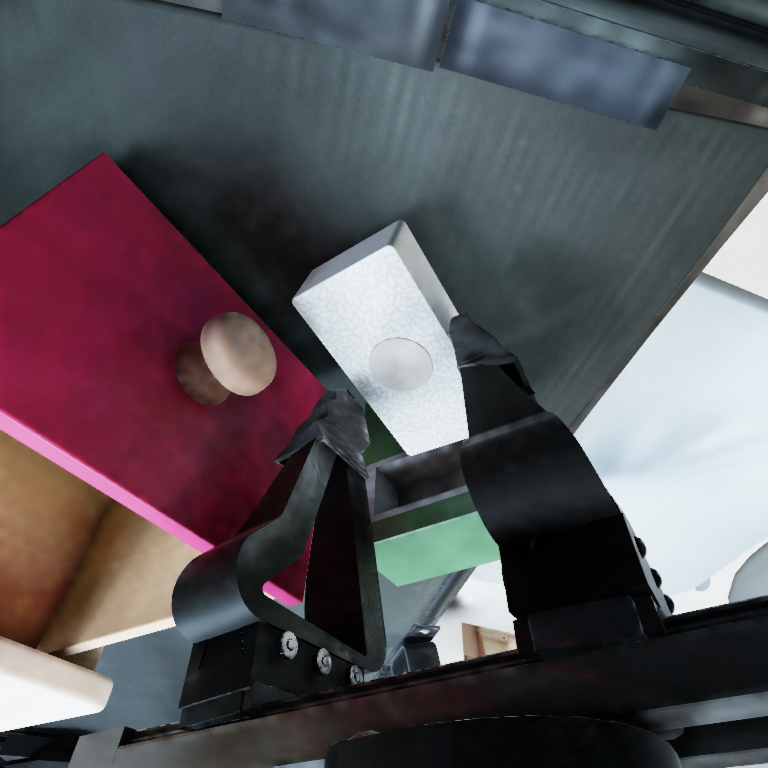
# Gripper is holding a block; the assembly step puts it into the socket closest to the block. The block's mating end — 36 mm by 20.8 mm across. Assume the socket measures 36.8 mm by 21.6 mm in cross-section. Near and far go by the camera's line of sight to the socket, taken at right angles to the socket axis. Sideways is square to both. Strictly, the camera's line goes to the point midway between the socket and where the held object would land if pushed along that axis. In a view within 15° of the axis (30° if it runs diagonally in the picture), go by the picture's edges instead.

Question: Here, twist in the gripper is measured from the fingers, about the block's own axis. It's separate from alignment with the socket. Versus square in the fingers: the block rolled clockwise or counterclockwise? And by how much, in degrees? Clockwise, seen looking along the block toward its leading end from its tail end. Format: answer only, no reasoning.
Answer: clockwise, 6 degrees
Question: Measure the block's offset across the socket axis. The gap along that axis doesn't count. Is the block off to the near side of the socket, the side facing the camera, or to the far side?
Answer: far
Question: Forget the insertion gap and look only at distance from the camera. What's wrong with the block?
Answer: Too far from the camera.
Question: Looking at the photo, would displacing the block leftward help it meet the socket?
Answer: Yes
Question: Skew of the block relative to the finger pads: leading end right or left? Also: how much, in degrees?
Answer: right, 1 degree
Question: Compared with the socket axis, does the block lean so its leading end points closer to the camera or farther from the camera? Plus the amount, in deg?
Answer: closer, 8 degrees
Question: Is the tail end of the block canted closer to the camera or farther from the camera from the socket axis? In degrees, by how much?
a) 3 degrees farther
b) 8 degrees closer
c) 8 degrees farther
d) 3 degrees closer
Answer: c
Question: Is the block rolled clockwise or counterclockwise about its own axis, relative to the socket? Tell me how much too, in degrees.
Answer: clockwise, 5 degrees
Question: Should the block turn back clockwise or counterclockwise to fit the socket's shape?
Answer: counterclockwise
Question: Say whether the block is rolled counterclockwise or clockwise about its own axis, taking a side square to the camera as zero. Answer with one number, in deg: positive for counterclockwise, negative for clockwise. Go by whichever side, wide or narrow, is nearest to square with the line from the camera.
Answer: -25
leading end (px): [456, 423]
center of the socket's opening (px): [417, 475]
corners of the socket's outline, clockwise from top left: [375, 467], [461, 436], [467, 484], [373, 515]
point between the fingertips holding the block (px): [402, 362]
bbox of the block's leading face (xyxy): [409, 388, 503, 457]
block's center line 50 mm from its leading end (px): [381, 312]
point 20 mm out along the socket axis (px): [389, 443]
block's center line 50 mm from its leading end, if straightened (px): [382, 324]
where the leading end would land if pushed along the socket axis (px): [463, 432]
